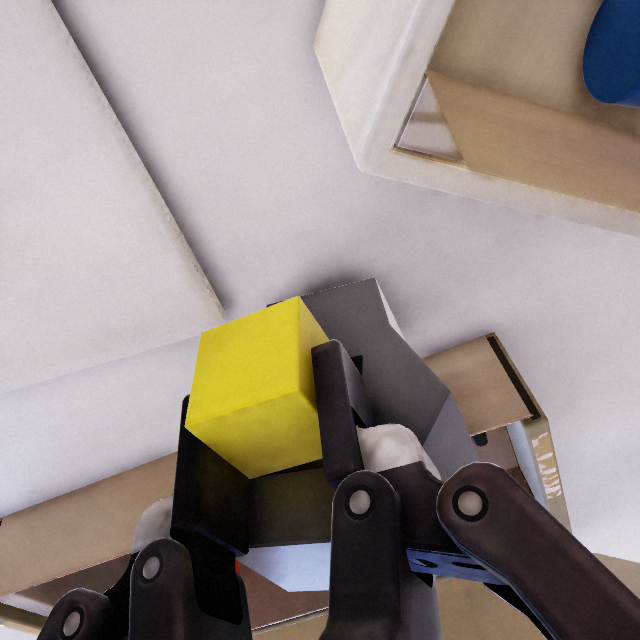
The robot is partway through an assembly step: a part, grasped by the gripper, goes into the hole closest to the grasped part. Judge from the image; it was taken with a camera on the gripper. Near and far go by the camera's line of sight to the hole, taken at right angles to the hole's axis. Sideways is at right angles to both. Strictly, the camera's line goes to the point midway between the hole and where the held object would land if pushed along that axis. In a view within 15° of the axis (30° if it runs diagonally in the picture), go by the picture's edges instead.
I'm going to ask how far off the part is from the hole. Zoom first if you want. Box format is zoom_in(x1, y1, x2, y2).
zoom_in(150, 290, 410, 550)
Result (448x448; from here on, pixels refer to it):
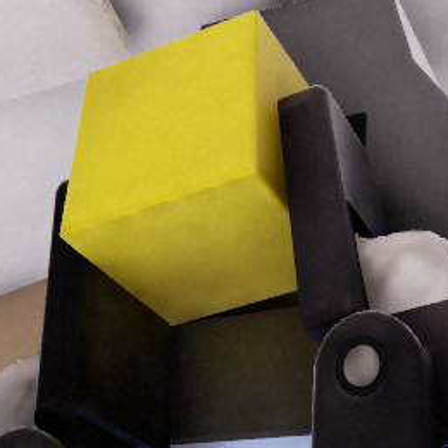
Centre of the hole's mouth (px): (268, 214)
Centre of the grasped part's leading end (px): (255, 219)
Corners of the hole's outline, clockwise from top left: (193, 147), (366, 112), (363, 300), (162, 325)
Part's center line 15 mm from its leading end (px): (211, 170)
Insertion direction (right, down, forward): [0.40, 0.62, 0.67]
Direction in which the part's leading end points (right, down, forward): [0.42, 0.62, 0.66]
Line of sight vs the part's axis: 42°
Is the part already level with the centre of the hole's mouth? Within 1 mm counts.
Yes
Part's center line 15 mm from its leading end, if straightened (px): (212, 170)
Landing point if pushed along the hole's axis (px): (258, 222)
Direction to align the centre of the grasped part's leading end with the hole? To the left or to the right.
Right
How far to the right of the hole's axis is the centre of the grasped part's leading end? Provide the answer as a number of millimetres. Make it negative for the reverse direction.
-2
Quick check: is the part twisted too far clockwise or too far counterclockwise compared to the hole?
counterclockwise
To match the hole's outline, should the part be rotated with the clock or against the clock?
with
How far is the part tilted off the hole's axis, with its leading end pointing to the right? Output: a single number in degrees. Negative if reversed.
1
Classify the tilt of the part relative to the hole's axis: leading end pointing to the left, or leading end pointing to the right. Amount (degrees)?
1° right
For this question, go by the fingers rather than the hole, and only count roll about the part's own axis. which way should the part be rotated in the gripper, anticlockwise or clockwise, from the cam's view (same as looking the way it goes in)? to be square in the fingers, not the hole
anticlockwise
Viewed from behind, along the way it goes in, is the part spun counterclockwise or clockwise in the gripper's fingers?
clockwise
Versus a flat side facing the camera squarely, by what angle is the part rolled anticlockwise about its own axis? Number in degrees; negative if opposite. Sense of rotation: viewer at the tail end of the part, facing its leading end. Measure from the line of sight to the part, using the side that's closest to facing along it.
-34
